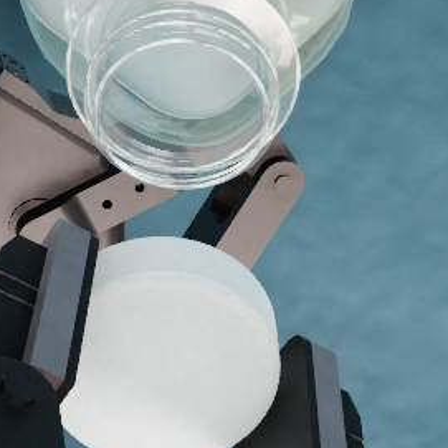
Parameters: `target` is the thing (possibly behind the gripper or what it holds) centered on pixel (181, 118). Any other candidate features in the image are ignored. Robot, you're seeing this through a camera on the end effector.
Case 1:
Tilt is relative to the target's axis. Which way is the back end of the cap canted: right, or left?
It's canted right.
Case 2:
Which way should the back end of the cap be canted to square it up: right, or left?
It should be canted left.
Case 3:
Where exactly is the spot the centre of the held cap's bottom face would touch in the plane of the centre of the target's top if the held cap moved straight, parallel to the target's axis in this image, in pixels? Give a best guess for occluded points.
(167, 206)
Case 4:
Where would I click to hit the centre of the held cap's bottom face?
(160, 336)
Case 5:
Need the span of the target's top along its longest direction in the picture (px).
179
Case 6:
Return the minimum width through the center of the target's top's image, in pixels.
151
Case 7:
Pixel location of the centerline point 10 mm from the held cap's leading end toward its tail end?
(161, 371)
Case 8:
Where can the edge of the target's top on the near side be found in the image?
(185, 38)
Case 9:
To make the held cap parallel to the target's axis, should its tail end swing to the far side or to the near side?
Far side
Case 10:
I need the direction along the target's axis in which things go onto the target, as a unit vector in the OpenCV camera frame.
[-0.01, -0.67, 0.74]
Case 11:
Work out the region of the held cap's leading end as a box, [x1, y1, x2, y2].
[44, 236, 275, 427]
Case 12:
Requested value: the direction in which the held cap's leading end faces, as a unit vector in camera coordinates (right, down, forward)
[-0.06, -0.54, 0.84]
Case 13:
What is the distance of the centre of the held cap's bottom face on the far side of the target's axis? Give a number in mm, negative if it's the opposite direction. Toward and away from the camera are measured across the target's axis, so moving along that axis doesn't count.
20.0
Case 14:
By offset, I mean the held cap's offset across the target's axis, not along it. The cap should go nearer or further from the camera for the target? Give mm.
Nearer, 20.0 mm.
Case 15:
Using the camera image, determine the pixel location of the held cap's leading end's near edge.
(164, 235)
